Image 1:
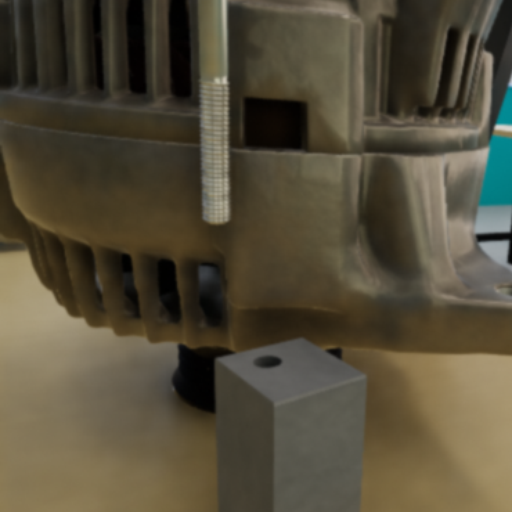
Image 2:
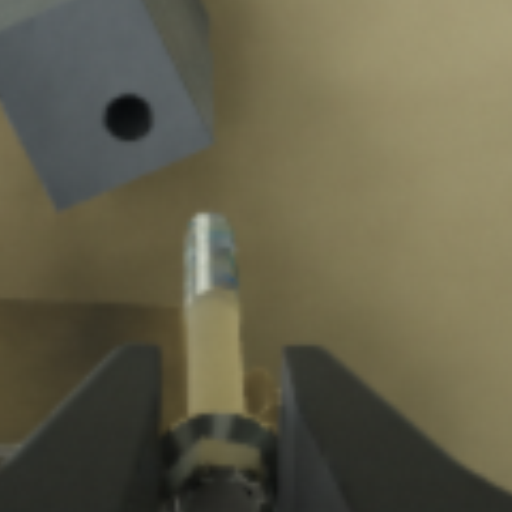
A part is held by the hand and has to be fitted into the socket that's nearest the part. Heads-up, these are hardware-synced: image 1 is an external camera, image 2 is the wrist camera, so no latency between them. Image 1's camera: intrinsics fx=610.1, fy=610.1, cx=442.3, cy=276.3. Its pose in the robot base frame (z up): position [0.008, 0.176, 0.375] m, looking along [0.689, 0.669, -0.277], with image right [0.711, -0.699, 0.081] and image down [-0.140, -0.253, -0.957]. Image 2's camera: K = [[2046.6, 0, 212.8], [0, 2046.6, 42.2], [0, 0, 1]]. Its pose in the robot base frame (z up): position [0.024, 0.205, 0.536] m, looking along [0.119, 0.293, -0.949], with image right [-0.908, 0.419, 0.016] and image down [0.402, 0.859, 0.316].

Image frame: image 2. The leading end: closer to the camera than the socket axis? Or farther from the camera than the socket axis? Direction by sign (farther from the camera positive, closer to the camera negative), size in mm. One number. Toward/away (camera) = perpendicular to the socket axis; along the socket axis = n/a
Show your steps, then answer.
Image 2: leading end at (210, 233), socket at (128, 118)
Image 1: leading end at (216, 221), socket at (267, 361)
Let g be the gap along the axis, d the offset away from image 2's camera, and s the offset to the right in image 2
s ≈ 8.7 mm
In image 2 it looks 10.9 mm out along the axis: 0.35 g + 0.93 d - 0.05 s = 10.9
In image 1 it looks 25.3 mm out along the axis: 0.91 g + 0.41 d - 0.02 s = 25.3
Solving: g = 27.1 mm, d = 2.0 mm
So: 2.0
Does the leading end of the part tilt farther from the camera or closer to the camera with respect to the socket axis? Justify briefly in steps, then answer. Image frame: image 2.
Leading end at (210, 233)
50 mm back along its center line: (217, 431)
If it were straight, that would be at (219, 501)
The difference has a component of 67.2 px closer to the camera
At about 11.73 px/mm, that's 67.2 / 11.73 = 5.7 mm
Its back end leans asin(5.7 / 50) = 7° that way, so its leading end points farther from the camera
So: Farther
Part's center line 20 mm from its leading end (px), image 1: (214, 107)
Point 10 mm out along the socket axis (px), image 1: (267, 313)
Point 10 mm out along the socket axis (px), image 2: (126, 151)
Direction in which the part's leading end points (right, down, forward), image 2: [-0.01, -0.21, 0.98]
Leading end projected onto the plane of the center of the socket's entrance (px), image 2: (206, 135)
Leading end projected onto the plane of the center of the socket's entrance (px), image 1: (219, 360)
